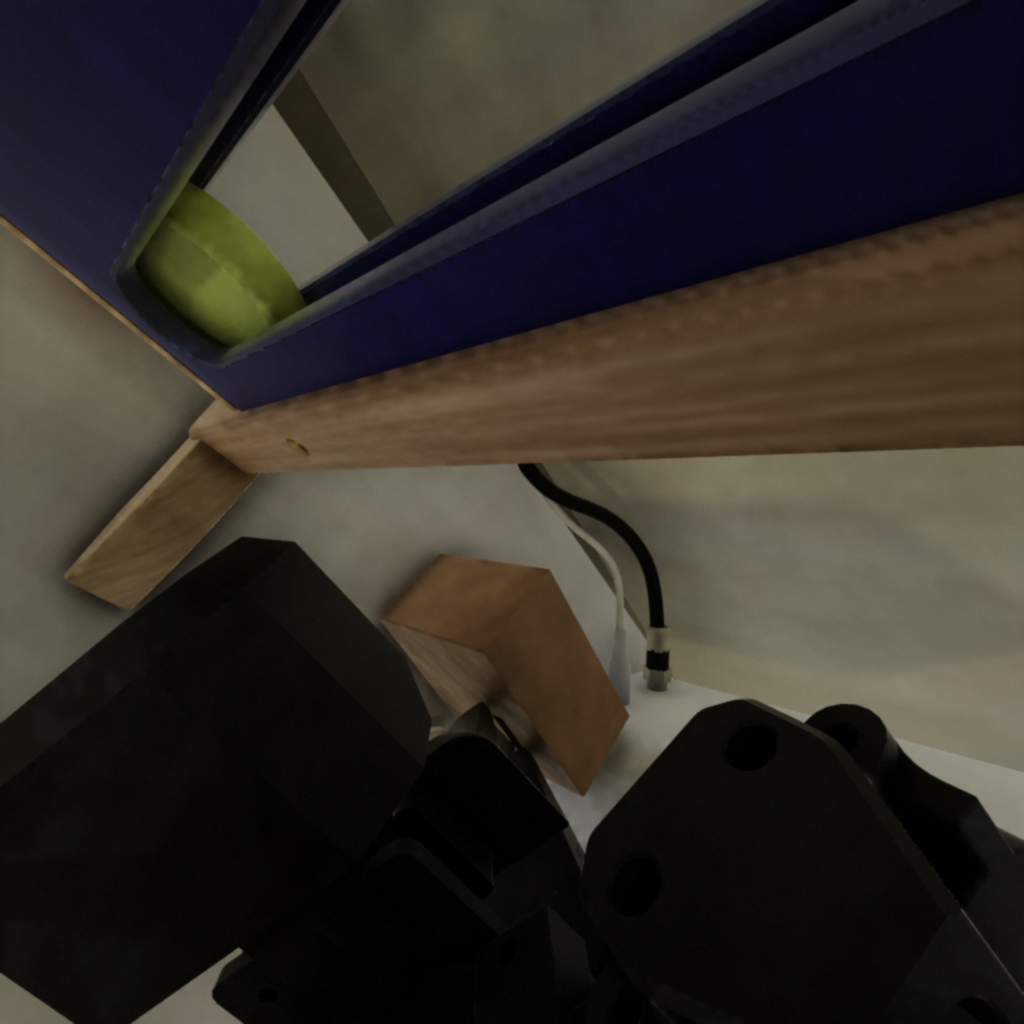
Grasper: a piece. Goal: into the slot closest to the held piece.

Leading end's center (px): [496, 727]
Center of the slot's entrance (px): [509, 734]
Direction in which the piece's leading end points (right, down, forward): [0.60, -0.64, 0.48]
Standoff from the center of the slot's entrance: 1.2 mm
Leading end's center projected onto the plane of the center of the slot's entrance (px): [498, 724]

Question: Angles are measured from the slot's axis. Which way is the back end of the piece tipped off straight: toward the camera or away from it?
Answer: The back end is tipped away from the camera.

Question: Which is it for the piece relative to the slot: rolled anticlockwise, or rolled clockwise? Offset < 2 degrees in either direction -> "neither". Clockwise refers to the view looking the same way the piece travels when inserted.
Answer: Anticlockwise

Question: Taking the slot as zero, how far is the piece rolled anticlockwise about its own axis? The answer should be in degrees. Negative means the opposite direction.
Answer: 17.0
